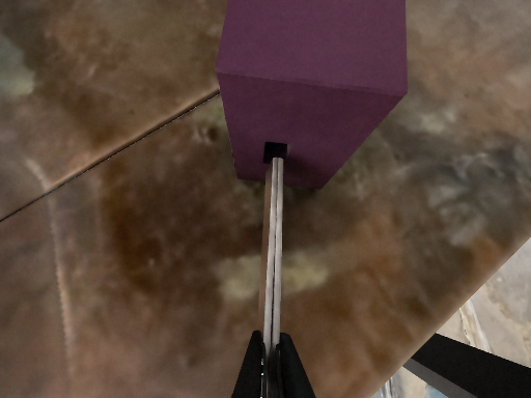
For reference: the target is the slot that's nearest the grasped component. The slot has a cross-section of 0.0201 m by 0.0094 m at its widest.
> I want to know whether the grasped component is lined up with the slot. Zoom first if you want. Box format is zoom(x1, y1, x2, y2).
zoom(140, 110, 360, 330)
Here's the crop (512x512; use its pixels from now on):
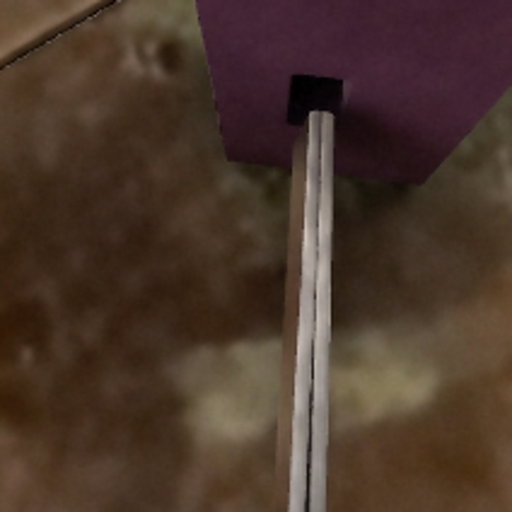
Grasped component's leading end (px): (312, 128)
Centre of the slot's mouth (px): (316, 105)
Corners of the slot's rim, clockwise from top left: (290, 72), (353, 80), (338, 131), (285, 124)
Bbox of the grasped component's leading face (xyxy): [293, 108, 335, 145]
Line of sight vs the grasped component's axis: 67 degrees
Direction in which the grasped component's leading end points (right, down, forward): [0.05, -0.96, 0.27]
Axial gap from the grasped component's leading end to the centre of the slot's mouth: 3.0 mm
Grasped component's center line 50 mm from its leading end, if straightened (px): (275, 448)
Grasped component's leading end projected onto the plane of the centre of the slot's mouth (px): (314, 111)
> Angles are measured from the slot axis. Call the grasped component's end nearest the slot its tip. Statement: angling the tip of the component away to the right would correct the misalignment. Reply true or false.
true
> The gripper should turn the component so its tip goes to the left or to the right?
So the tip goes to the right.
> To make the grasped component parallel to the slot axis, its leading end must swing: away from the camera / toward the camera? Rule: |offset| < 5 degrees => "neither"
neither
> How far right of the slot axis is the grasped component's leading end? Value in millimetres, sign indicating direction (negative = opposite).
-0.2
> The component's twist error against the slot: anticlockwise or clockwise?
The twist error is clockwise.
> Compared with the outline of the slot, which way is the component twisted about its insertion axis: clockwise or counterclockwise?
It's twisted clockwise.
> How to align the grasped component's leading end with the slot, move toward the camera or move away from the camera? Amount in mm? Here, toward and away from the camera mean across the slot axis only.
Toward, 2.5 mm
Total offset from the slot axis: 2.5 mm
